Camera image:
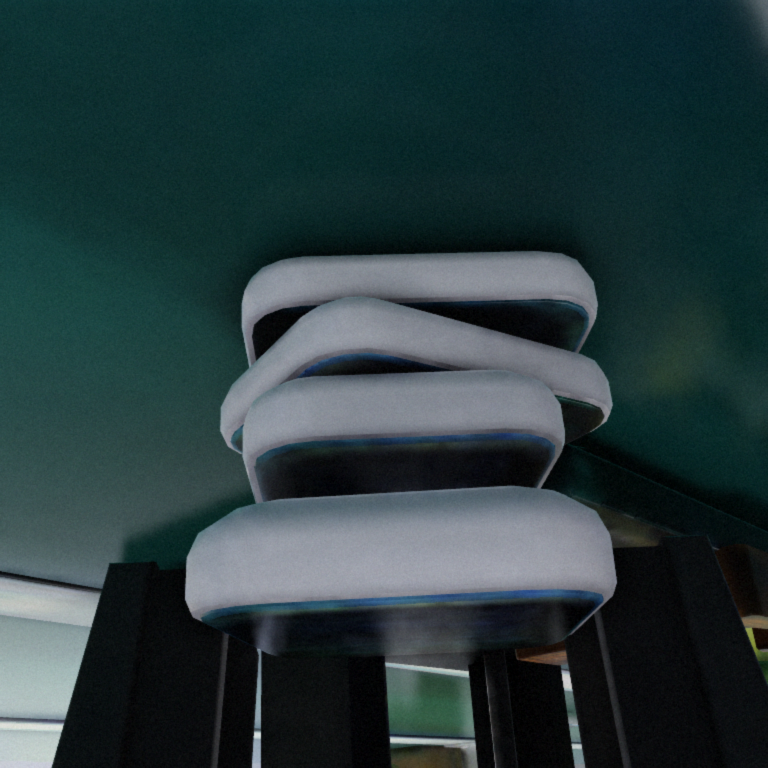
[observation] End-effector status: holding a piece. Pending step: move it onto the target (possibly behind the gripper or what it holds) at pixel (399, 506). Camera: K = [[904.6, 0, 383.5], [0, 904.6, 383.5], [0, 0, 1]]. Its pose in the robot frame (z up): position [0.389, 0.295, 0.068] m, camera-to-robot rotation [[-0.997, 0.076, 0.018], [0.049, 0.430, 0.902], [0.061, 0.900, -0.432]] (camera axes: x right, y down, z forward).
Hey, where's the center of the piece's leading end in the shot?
[404, 531]
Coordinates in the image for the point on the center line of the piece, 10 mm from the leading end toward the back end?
[409, 627]
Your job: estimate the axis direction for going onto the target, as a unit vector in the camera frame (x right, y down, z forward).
[-0.06, -0.90, 0.43]
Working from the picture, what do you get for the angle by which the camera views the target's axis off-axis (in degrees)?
72°
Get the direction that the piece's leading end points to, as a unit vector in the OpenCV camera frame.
[-0.04, -0.93, 0.37]
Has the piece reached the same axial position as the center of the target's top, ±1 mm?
No
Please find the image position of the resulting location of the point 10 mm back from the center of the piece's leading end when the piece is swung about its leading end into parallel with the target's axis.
[411, 626]
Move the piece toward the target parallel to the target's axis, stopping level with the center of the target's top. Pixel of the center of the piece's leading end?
[398, 452]
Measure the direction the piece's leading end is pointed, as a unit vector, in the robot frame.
[-0.02, -0.07, -1.00]
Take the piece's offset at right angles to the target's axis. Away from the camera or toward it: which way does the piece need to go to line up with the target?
away
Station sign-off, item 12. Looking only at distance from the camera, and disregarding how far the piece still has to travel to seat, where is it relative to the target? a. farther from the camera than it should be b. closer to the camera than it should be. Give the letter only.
b
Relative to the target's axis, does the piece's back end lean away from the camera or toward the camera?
Away
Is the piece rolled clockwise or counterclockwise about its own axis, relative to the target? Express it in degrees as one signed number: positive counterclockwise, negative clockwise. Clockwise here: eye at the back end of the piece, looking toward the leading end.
6
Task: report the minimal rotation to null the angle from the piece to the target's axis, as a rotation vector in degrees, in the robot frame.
[4, -1, 0]
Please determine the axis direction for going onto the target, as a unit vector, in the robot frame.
[0.00, 0.00, -1.00]
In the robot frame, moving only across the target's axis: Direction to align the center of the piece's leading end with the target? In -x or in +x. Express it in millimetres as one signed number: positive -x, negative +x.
-0.5
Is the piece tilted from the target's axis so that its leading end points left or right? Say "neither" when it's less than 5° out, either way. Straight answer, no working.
neither
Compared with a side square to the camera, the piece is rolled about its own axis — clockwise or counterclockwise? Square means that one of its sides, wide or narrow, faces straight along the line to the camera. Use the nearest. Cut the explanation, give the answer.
Counterclockwise
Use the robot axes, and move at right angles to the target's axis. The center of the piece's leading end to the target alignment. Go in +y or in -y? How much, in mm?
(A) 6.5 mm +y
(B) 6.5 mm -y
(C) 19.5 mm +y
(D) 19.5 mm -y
C
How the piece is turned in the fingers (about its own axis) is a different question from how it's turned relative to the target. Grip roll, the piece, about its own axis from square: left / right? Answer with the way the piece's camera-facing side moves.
Left
